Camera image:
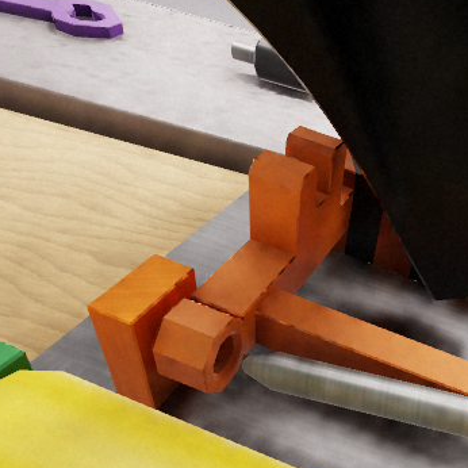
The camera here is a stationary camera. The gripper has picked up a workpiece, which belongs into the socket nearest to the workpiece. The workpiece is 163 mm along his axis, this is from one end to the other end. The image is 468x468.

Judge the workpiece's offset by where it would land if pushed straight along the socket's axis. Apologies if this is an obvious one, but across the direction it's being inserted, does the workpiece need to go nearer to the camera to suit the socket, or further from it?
further
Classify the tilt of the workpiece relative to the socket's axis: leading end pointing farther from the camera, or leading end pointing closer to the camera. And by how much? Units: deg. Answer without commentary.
farther, 1°
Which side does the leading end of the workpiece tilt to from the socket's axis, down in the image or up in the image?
down
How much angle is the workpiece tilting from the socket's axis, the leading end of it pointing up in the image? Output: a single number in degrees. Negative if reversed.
-8
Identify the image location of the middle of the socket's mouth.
[227, 356]
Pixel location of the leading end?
[245, 363]
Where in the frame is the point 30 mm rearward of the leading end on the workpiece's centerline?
[433, 408]
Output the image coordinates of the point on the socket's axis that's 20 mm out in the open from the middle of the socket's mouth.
[338, 400]
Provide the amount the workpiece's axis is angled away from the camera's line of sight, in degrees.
69°
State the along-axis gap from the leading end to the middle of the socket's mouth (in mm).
4.9 mm
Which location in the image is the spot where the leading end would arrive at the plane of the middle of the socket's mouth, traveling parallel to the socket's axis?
[216, 352]
